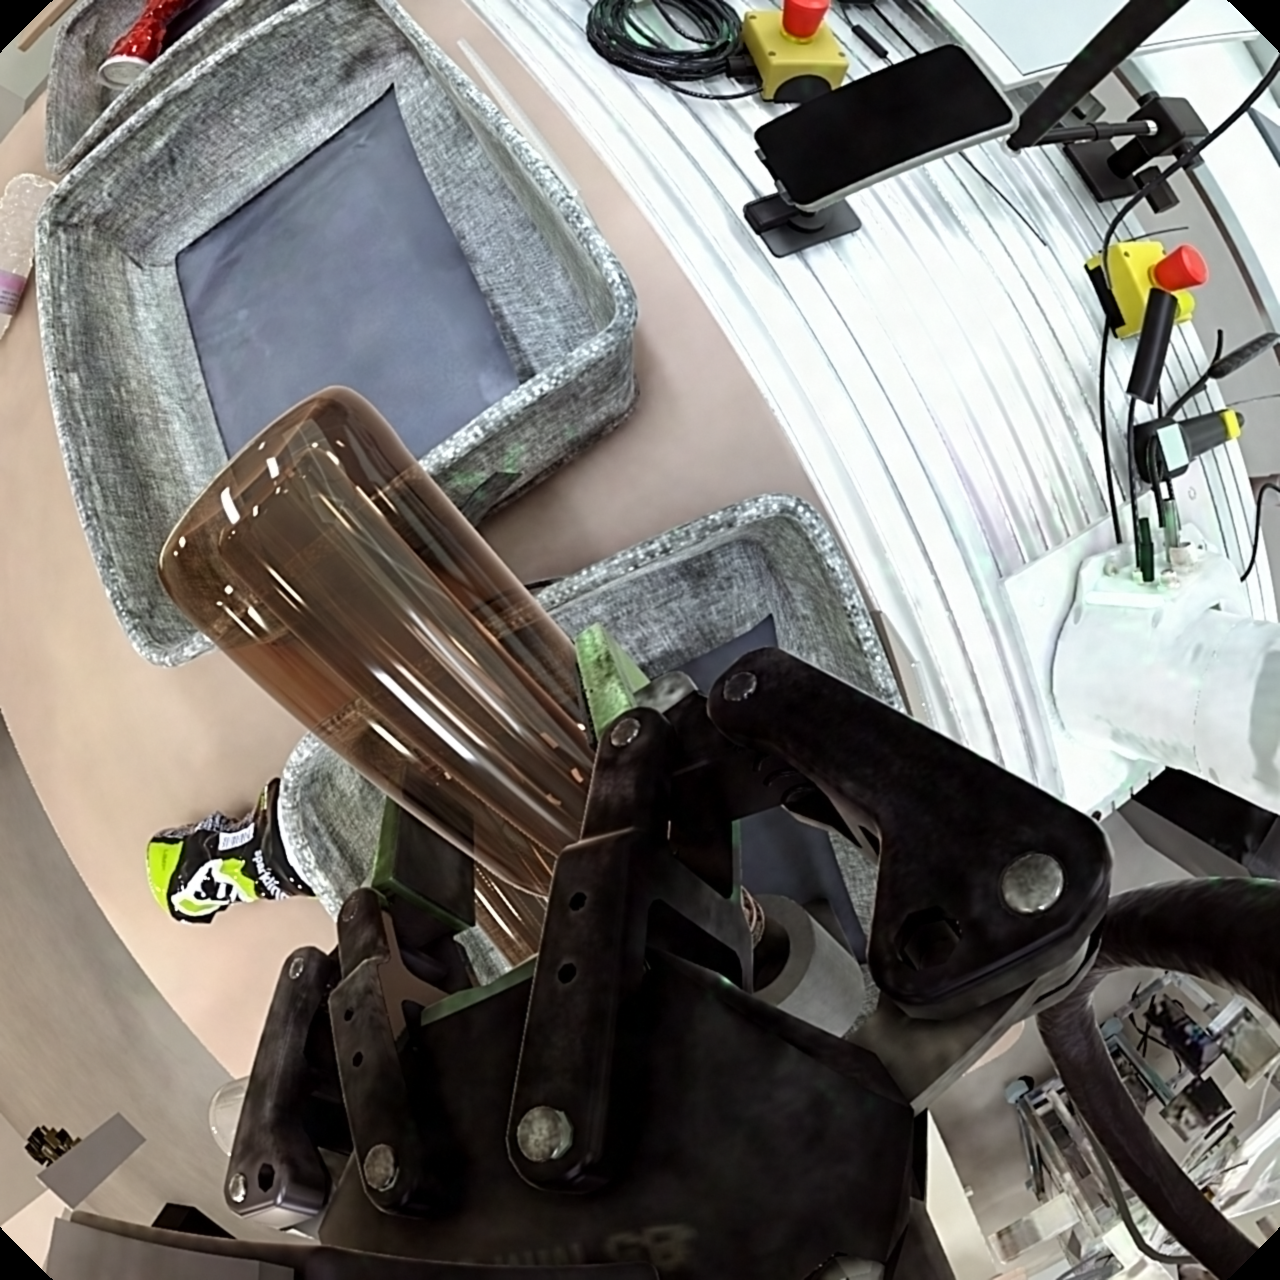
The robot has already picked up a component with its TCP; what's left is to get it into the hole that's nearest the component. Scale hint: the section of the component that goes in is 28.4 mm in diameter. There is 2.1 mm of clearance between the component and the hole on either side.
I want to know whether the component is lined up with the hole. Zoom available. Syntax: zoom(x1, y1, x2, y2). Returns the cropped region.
zoom(660, 840, 810, 990)
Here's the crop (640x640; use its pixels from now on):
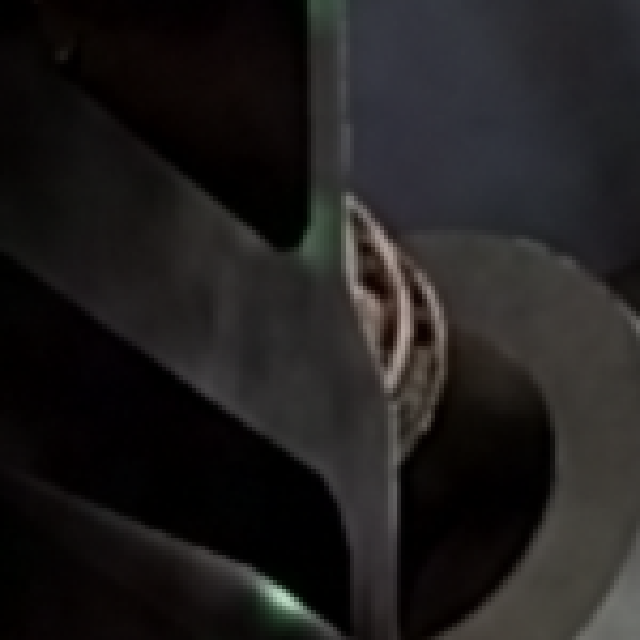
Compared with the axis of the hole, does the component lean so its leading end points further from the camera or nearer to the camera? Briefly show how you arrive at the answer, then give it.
Leading end at [307, 380]
10 mm back along its center line: [253, 339]
If it were straight, that would be at [247, 332]
The difference has a component of 9.3 px nearer to the camera
At about 9.4 px/mm, that's 9.3 / 9.4 = 1.0 mm
Its back end leans asin(1.0 / 10) = 6° that way, so its leading end points further from the camera
So: further
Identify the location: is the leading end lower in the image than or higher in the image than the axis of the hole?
higher
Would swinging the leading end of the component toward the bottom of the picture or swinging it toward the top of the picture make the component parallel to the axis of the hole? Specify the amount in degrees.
down, 1°
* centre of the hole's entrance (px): [382, 488]
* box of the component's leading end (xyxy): [170, 242, 450, 524]
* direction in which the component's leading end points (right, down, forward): [0.54, 0.67, 0.51]
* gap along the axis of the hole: 17.8 mm
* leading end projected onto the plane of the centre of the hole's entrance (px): [405, 458]
